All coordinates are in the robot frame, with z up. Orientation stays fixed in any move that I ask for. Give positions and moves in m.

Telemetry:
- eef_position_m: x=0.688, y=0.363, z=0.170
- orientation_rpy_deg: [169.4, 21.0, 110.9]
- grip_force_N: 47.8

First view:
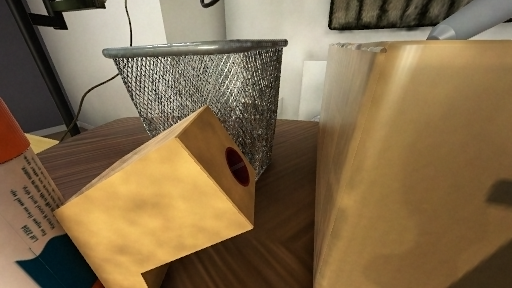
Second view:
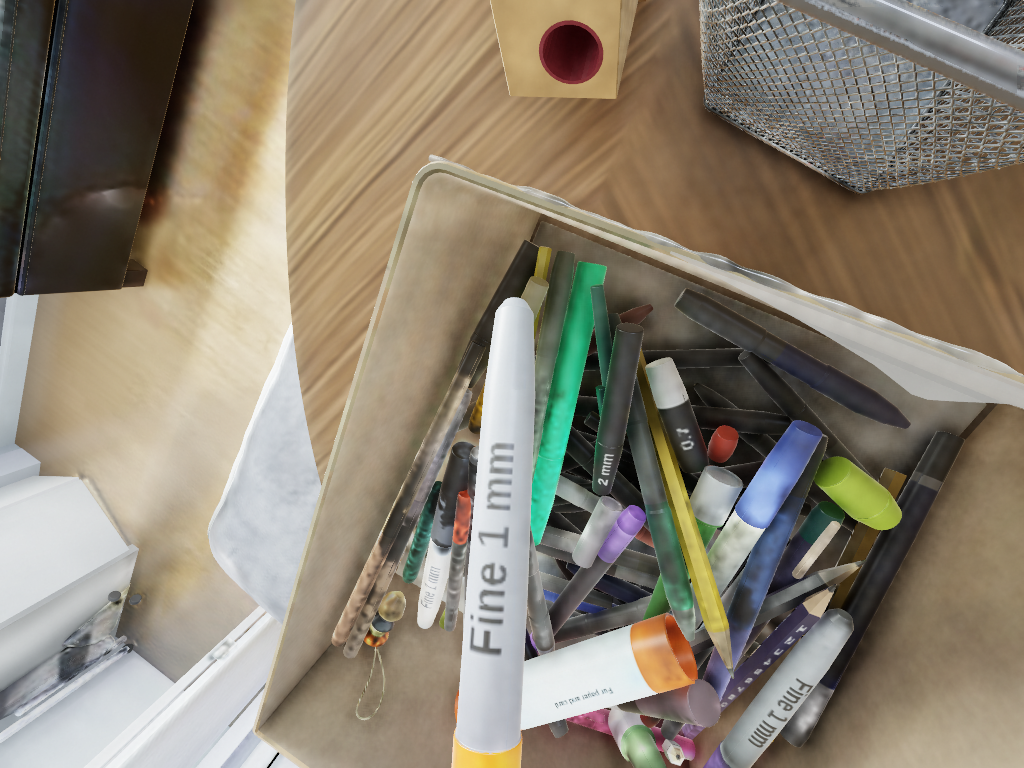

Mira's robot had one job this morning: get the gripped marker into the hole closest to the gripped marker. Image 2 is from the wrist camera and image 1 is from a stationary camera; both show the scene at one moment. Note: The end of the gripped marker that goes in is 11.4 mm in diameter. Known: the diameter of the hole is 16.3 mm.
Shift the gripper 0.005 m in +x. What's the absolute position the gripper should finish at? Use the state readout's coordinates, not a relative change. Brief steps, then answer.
Now at x=0.688, y=0.363, z=0.170
Move by x=0.005, y=0.000, z=0.000
x: 0.688 + 0.005 = 0.693
y: 0.363 + 0.000 = 0.363
z: 0.170 + 0.000 = 0.170
=> x=0.693, y=0.363, z=0.170
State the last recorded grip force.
47.8 N
